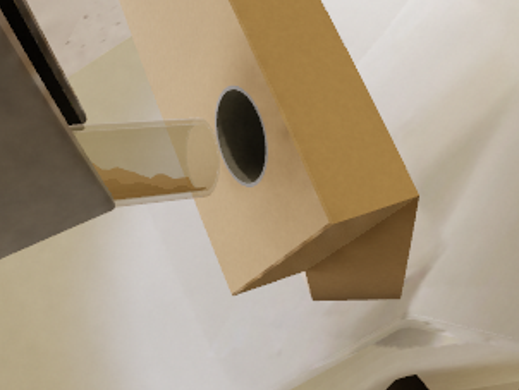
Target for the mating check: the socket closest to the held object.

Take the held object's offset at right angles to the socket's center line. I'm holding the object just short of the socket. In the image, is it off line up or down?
down
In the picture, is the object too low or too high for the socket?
It's too low in the picture.
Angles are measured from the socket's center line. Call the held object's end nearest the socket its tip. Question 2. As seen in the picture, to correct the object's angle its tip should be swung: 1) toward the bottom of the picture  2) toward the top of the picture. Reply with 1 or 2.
2
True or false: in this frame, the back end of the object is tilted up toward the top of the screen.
True
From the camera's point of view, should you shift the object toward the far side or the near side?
The near side
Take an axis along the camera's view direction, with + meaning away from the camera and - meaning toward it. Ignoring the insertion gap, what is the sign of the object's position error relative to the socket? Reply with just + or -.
+
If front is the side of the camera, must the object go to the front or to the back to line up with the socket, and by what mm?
To the front, 9.1 mm.
